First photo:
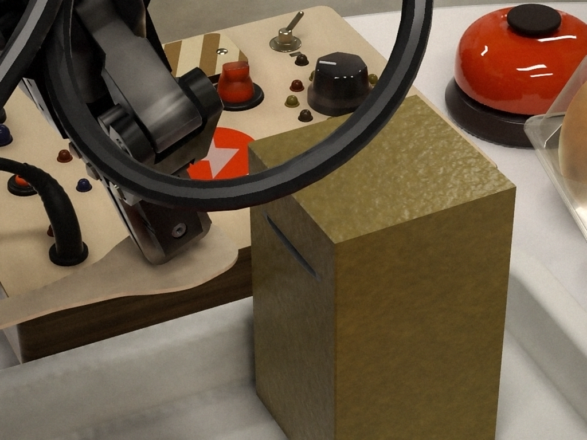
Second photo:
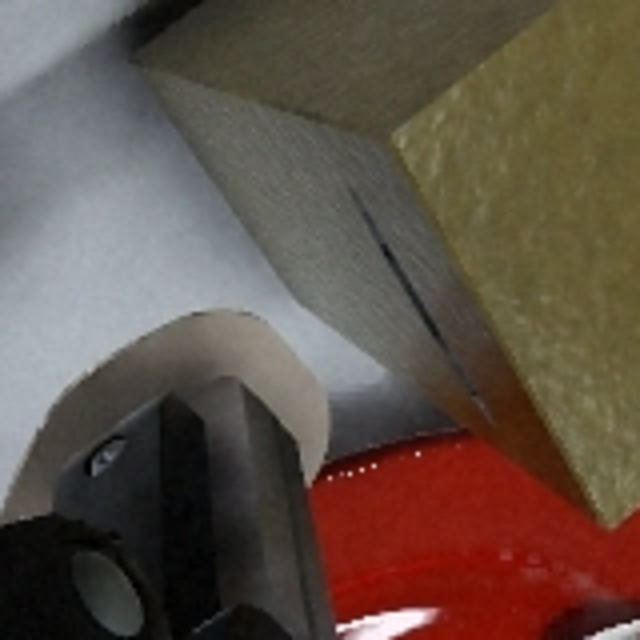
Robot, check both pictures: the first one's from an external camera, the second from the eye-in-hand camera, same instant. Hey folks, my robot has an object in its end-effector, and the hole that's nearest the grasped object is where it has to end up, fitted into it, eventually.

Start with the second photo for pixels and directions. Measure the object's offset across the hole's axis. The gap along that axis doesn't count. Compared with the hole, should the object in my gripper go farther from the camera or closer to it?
It should go farther from the camera.

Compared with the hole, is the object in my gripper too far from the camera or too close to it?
It's too close to the camera.

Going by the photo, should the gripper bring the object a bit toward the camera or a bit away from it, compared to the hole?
A bit away from the camera, 7.2 mm.

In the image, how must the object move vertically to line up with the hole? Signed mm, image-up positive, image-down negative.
-5.9 mm

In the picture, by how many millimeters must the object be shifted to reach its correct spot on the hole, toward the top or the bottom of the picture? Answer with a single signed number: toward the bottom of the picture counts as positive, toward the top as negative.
+5.9 mm

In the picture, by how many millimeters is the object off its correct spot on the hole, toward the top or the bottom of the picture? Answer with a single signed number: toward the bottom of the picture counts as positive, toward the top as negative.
-5.9 mm

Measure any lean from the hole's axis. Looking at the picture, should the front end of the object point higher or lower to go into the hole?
lower

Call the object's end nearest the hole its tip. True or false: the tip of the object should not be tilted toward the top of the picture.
True
